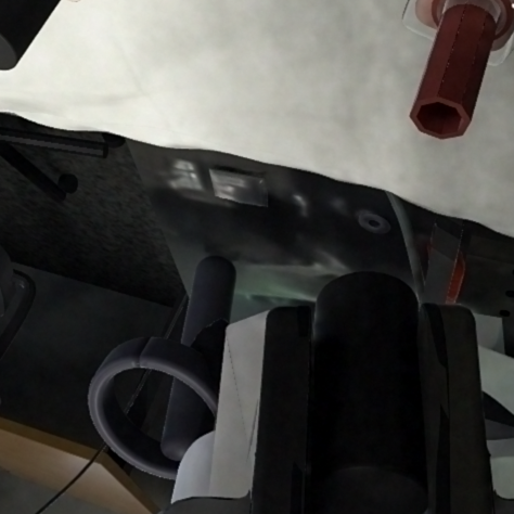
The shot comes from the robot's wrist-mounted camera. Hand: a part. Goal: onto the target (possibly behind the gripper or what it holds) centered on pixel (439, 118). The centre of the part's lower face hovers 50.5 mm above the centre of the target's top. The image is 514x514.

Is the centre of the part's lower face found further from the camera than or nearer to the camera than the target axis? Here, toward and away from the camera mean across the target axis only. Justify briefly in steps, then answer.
Leading end at (366, 306), target at (439, 118)
Gap along the axis ≈ 50.5 mm
Pushed straight on, it lands at (436, 84)
Its miss has a component of 32.0 px nearer to the camera
Scale that way ≈ 3.45 px/mm
Offset = 32.0 / 3.45 = 9.3 mm
So: nearer
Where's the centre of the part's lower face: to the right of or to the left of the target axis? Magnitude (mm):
left, 2.5 mm
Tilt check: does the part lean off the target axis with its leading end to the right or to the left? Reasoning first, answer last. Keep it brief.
Leading end at (366, 306)
30 mm back along its center line: (367, 469)
If it were straight, that would be at (311, 482)
The difference has a component of 48.4 px to the right
At about 7.19 px/mm, that's 48.4 / 7.19 = 6.7 mm
Its back end leans asin(6.7 / 30) = 13° that way, so its leading end points to the left
So: left
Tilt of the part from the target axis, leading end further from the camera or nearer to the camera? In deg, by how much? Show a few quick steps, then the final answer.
If it were straight, the part would be seen about 64° from end-on
It's seen about 47° from end-on
Its back end leans 64 - 47 = 17° nearer to the camera, so its leading end points further from the camera
So: further, 17°
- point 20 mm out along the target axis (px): (416, 195)
